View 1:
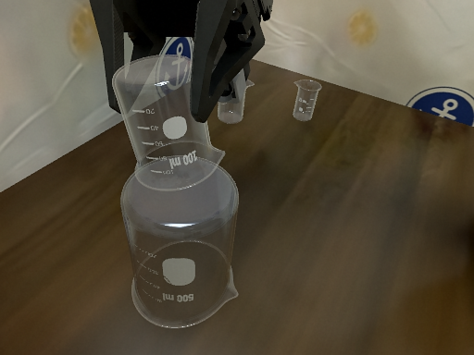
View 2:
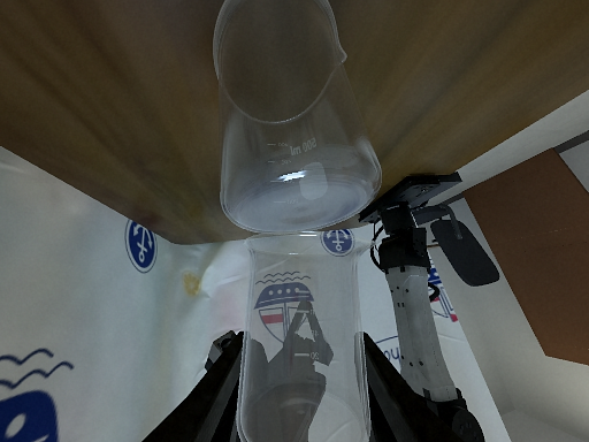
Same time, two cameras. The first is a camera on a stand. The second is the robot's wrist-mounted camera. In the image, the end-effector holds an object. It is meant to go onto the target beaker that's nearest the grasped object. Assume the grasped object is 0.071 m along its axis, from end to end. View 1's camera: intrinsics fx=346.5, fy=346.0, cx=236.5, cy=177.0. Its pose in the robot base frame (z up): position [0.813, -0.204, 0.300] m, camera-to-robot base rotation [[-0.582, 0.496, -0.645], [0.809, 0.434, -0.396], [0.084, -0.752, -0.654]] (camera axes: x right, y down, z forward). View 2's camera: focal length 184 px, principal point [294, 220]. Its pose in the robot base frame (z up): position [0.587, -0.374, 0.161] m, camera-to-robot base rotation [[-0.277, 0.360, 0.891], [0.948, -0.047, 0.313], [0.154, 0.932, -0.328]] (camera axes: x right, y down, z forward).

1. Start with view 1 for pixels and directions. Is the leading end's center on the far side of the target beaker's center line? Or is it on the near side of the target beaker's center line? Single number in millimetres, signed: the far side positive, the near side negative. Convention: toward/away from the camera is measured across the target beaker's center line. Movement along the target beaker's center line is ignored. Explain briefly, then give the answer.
View 1: leading end at [180, 163], target beaker at [180, 186]
View 2: leading end at [307, 244], target beaker at [304, 214]
Let g be the gap along the axis, d the offset away from view 1's camera, and s the offset to the right in view 1
s ≈ 0.4 mm
In view 1 it looks 16.2 mm out along the axis: 0.74 g + 0.68 d = 16.2
In view 2 it looks 15.2 mm out along the axis: 0.94 g - 0.33 d - 0.13 s = 15.2
Solving: g = 17.8 mm, d = 4.5 mm
Final answer: 4.5
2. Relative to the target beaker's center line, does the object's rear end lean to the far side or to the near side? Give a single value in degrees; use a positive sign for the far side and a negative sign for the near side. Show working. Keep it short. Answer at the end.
If it were straight, the object would be seen about 51° from end-on
It's seen about 55° from end-on
Its rear end leans 55 - 51 = 4° to the far side, so its leading end points to the near side
Final answer: 4
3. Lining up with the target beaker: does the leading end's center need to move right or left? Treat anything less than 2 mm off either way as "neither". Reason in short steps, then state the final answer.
Leading end at [180, 163], target beaker at [180, 186]
Gap along the axis ≈ 17.9 mm
Pushed straight on, it lands at [181, 182]
Its miss has a component of 0.5 px right
Scale that way ≈ 1.37 px/mm
Offset = 0.5 / 1.37 = 0.4 mm
Final answer: neither
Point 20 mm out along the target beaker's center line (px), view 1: [180, 165]
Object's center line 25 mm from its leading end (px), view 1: [173, 133]
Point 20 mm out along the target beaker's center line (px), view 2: [310, 249]
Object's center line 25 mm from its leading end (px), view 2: [307, 298]
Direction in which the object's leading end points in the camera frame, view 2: [0.02, -0.95, 0.31]
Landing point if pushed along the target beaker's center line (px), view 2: [301, 212]
